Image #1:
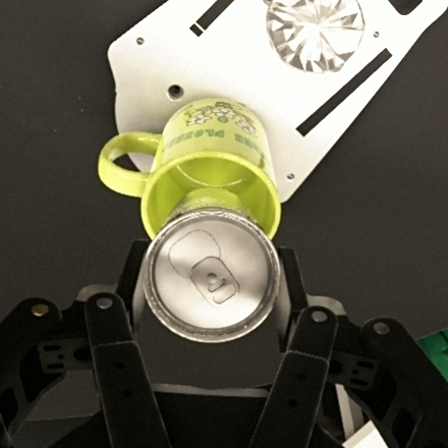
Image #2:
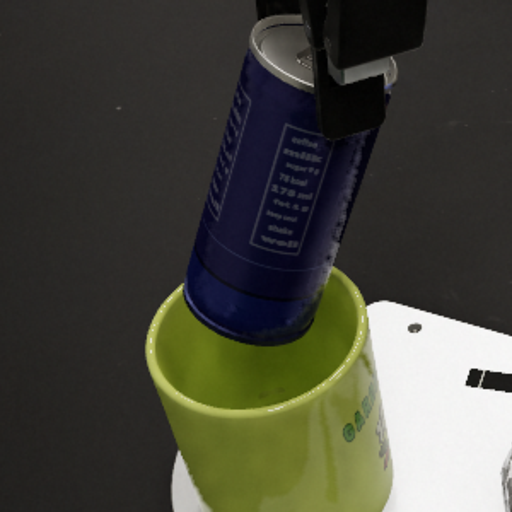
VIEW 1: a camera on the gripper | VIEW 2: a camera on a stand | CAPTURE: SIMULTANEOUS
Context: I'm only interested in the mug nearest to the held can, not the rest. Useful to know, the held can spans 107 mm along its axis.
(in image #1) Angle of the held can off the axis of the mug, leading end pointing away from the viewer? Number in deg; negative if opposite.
26
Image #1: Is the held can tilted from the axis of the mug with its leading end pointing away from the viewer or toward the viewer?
Away
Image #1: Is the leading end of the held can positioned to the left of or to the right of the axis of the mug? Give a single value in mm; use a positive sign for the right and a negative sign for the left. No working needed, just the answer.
0.5
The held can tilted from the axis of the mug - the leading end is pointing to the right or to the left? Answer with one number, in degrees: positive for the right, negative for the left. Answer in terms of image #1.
-1
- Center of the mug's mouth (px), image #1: (210, 215)
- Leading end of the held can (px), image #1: (210, 229)
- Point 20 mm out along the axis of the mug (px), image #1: (209, 234)
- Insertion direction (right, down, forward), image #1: [0.02, -0.43, 0.90]
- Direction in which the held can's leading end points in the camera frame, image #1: [-0.01, 0.00, 1.00]
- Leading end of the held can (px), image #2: (248, 303)
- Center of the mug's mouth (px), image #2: (255, 329)
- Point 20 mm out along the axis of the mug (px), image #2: (245, 292)
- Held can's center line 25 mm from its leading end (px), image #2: (264, 249)
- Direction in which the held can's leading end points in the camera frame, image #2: [-0.26, 0.76, 0.60]
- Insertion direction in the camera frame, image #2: [0.16, 0.66, 0.73]
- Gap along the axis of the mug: 14.4 mm
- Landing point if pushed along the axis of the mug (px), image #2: (255, 330)
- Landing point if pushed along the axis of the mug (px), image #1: (211, 215)
